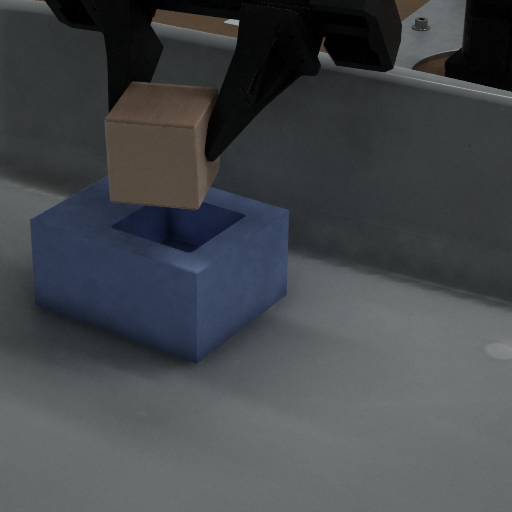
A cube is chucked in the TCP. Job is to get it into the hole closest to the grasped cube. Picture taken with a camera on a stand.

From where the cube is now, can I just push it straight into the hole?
Not yet. Swing the cube's top 2° away from the camera, pivoting on its lower end. Twist it 21° clockwise, as seen from its top. Move the cube 6.1 mm right and 11.8 mm away from the camera. Then push it straight in.
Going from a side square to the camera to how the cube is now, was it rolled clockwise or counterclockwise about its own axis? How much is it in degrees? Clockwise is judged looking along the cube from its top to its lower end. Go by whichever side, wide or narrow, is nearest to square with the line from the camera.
clockwise, 17°
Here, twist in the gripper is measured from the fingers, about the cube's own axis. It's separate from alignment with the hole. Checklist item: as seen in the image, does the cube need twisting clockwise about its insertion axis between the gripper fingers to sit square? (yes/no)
Yes
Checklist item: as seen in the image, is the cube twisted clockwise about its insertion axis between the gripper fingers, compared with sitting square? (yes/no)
No
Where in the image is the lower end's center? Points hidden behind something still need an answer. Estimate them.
(166, 185)
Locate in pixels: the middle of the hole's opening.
(178, 221)
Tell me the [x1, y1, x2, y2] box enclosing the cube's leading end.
[109, 161, 221, 211]
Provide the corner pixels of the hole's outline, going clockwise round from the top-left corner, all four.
(109, 227), (168, 191), (247, 215), (190, 253)
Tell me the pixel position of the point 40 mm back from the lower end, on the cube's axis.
(162, 112)
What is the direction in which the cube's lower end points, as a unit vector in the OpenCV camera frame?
[0.01, 0.86, 0.50]
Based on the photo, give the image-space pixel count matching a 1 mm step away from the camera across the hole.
0.9
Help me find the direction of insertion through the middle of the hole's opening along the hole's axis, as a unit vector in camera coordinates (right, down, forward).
[-0.02, 0.88, 0.47]
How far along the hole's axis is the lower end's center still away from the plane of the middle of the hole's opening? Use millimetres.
25.7 mm
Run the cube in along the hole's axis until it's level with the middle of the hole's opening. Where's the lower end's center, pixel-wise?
(166, 231)
